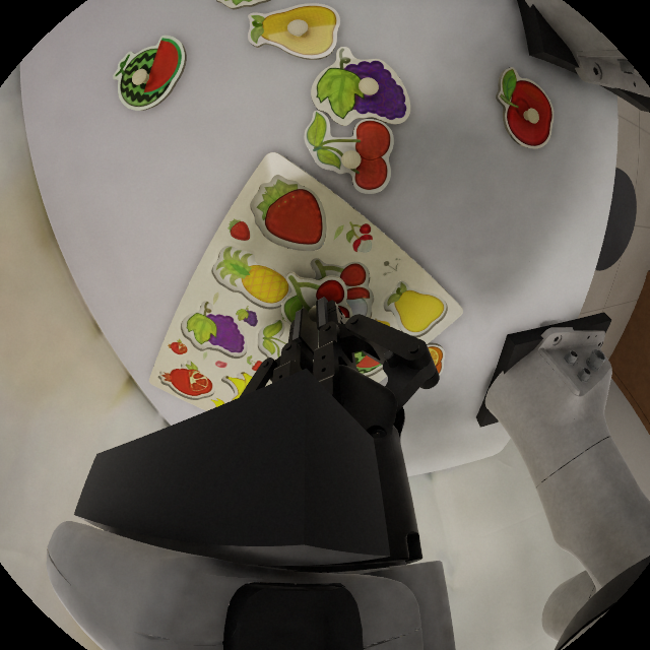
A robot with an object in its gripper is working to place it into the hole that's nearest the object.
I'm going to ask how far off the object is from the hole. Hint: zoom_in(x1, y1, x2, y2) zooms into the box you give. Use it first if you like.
zoom_in(220, 160, 410, 350)
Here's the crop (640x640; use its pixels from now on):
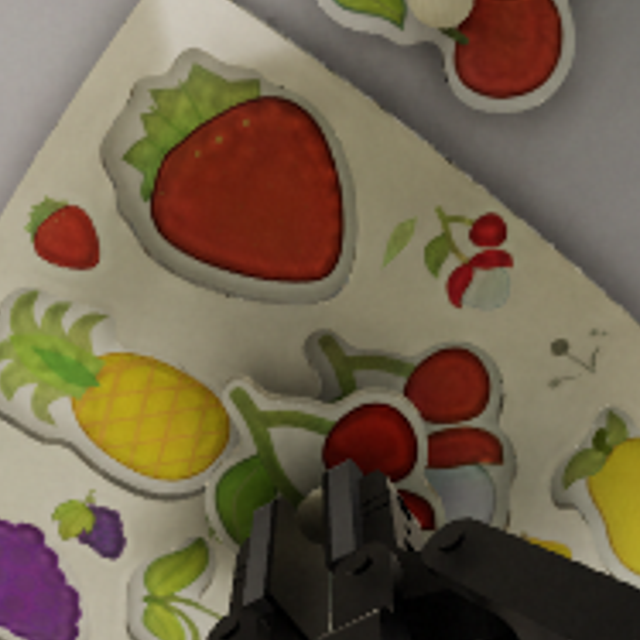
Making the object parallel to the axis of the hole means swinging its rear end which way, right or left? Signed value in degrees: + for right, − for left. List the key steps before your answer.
Leading end at (326, 506)
10 mm back along its center line: (325, 528)
If it were straight, that would be at (327, 530)
The difference has a component of 1.5 px left
At about 4.36 px/mm, that's 1.5 / 4.36 = 0.3 mm
Its rear end leans asin(0.3 / 10) = 2° that way, so its leading end points right
Answer: +2
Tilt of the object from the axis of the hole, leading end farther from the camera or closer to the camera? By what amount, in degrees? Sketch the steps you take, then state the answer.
If it were straight, the object would be seen about 34° from end-on
It's seen about 30° from end-on
Its rear end leans 34 - 30 = 4° closer to the camera, so its leading end points farther from the camera
Answer: farther, 4°
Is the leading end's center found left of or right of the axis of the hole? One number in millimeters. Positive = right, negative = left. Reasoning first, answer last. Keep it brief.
Leading end at (326, 506), hole at (402, 457)
Gap along the axis ≈ 13.7 mm
Pushed straight in, it lands at (325, 476)
Its miss has a component of 78.5 px left
Scale that way ≈ 4.02 px/mm
Offset = 78.5 / 4.02 = 19.5 mm
Answer: -19.5
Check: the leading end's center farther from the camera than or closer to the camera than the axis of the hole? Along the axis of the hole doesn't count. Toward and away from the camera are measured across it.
farther
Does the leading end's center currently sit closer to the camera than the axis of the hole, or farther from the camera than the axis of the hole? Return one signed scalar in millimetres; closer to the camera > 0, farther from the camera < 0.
-3.4
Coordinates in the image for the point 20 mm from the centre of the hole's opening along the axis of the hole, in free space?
(409, 501)
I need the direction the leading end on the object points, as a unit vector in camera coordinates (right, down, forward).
[0.00, -0.55, 0.84]
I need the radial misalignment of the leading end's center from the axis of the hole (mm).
19.9 mm
